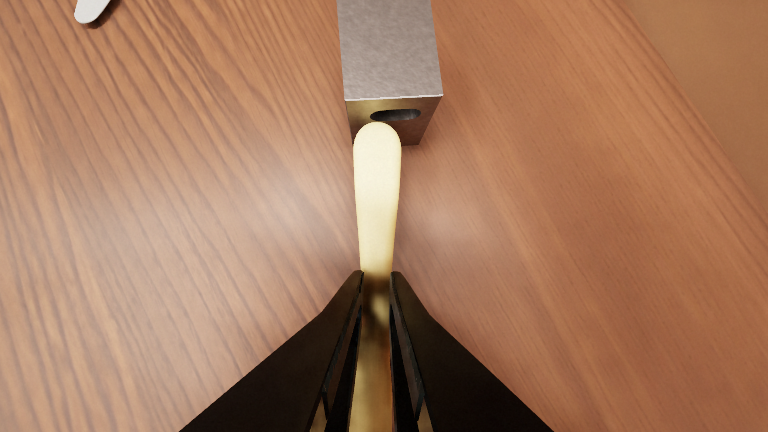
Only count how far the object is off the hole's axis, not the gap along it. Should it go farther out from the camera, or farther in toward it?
Farther in toward the camera, 4.7 mm.
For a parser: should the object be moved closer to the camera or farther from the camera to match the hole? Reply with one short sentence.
It should be moved closer to the camera.
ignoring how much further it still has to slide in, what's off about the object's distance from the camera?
it's too far
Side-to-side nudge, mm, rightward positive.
8.8 mm
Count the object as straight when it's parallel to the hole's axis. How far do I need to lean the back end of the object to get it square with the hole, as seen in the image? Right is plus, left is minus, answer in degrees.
5°
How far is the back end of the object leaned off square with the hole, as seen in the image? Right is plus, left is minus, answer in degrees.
-5°
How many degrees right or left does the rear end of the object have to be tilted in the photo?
5° right.
